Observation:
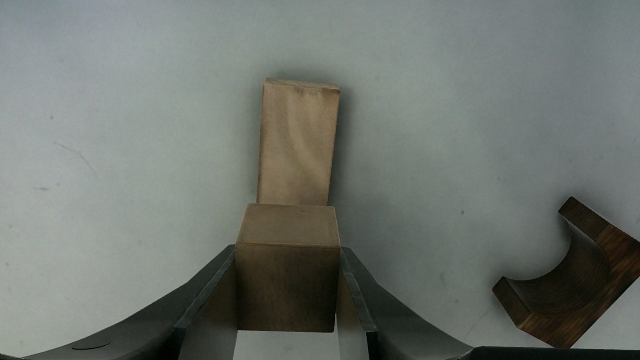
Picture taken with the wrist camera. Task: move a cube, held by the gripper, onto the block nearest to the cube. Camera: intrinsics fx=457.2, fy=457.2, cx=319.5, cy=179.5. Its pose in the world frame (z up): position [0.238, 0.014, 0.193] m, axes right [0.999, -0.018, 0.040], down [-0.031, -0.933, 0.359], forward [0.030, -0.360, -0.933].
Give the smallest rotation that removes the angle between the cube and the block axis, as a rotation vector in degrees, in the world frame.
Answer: [1, 0, 0]

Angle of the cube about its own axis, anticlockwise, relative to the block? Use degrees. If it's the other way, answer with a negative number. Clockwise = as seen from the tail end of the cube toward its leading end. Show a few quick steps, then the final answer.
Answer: Across its leading end, its midline runs from (246, 241) to (331, 244)
Matched to the block, that would run from (246, 239) to (331, 245)
So it's rolled about 2° anticlockwise
Answer: 2

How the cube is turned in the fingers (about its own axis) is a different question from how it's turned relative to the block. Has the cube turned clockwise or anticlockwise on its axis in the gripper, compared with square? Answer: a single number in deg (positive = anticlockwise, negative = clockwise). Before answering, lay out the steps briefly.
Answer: Across its leading end, its midline runs from (246, 241) to (331, 244)
Square in the fingers, that would run from (246, 242) to (331, 242)
So it's rolled about 2° clockwise
Answer: -2

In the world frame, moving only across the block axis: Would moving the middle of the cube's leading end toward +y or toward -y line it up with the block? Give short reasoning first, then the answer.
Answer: Move to the right ≈ 0.4 mm, along [1.00, -0.08, 0.00]
Move further from the camera ≈ -5.1 mm, along [-0.08, -1.00, 0.00]
y: 0.4 × -0.08 + -5.1 × -1.0 = 5.1 mm
Answer: +y

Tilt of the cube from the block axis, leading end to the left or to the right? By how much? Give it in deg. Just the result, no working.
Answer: 0°

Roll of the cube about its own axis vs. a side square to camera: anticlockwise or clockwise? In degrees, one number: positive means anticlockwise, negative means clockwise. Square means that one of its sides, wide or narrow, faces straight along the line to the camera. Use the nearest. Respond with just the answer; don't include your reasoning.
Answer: 1

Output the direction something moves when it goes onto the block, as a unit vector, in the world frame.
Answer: [0.00, 0.00, -1.00]

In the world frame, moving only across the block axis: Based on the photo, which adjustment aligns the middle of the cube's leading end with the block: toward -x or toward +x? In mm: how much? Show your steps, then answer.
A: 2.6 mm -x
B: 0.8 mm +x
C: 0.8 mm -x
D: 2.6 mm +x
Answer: Move to the right ≈ 0.4 mm, along [1.00, -0.08, 0.00]
Move further from the camera ≈ -5.1 mm, along [-0.08, -1.00, 0.00]
x: 0.4 × 1.0 + -5.1 × -0.08 = 0.8 mm
Answer: B

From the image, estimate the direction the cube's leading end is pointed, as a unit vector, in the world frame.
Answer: [0.01, -0.02, -1.00]

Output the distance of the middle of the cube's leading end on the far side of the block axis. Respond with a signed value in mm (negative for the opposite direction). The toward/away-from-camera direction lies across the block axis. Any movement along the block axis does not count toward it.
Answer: 5.1

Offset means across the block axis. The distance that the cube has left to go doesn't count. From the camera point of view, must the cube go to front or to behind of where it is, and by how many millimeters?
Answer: To front, 5.1 mm
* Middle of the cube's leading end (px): (289, 242)
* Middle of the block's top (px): (292, 193)
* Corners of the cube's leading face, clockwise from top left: (247, 202), (334, 205), (329, 280), (246, 277)
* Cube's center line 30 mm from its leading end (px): (286, 290)
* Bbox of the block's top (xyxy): [251, 82, 341, 287]
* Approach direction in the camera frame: [-0.04, -0.36, 0.93]
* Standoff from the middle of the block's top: 33.0 mm
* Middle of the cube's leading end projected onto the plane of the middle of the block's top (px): (291, 204)
